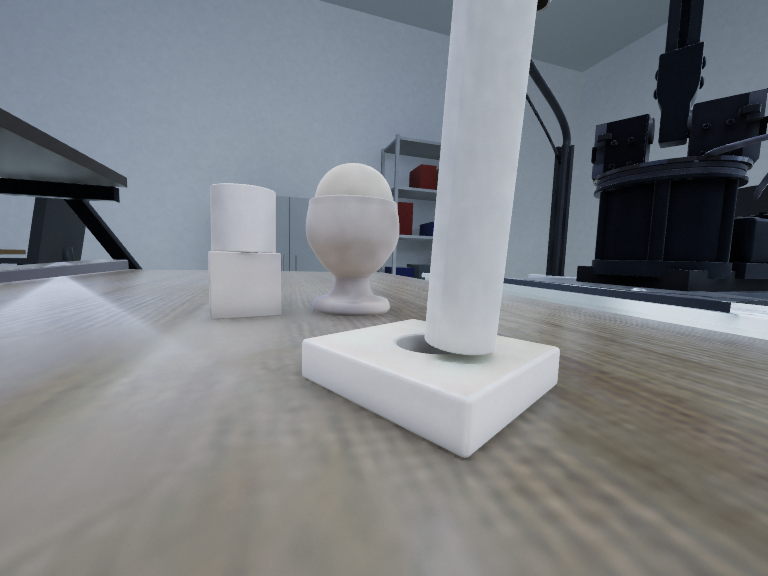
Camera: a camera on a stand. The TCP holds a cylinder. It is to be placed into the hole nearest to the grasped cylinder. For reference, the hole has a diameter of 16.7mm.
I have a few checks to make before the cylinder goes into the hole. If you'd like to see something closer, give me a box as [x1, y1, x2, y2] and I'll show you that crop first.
[230, 0, 680, 450]
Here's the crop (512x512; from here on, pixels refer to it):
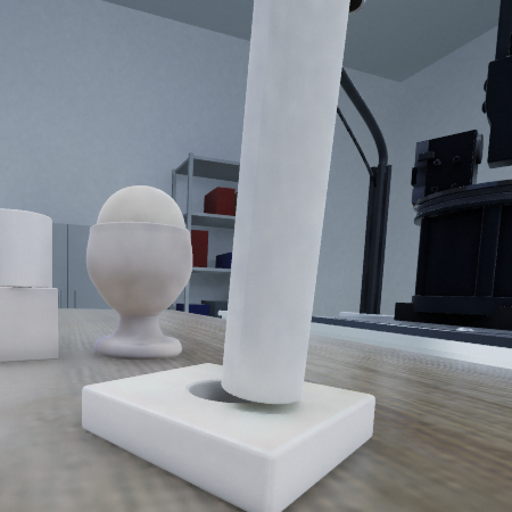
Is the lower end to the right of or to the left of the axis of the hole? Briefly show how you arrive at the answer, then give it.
Lower end at (260, 390), hole at (229, 389)
Gap along the axis ≈ 2.3 mm
Pushed straight in, it lands at (259, 402)
Its miss has a component of 30.4 px to the right
Scale that way ≈ 5.09 px/mm
Offset = 30.4 / 5.09 = 6.0 mm
Answer: right
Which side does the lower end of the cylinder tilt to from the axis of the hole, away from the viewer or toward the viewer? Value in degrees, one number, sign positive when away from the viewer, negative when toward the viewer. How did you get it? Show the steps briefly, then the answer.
Lower end at (260, 390)
50 mm back along its center line: (295, 102)
If it were straight, that would be at (274, 111)
The difference has a component of 8.3 px toward the viewer
At about 2.95 px/mm, that's 8.3 / 2.95 = 2.8 mm
Its back end leans asin(2.8 / 50) = 3° that way, so its lower end points away from the viewer
Answer: 3
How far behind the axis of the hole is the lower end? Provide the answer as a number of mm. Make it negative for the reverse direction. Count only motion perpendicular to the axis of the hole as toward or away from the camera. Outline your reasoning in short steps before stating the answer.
Lower end at (260, 390), hole at (229, 389)
Gap along the axis ≈ 2.3 mm
Pushed straight in, it lands at (259, 402)
Its miss has a component of 9.7 px toward the viewer
Scale that way ≈ 1.34 px/mm
Offset = 9.7 / 1.34 = 7.2 mm
Answer: -7.2
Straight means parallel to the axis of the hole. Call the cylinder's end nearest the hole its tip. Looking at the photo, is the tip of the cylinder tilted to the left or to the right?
To the left.
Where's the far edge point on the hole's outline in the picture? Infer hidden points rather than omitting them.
(231, 380)
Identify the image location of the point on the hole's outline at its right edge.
(272, 393)
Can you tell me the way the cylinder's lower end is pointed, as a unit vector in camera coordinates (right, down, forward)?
[-0.08, 0.98, 0.16]
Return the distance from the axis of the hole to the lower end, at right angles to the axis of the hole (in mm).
9.4
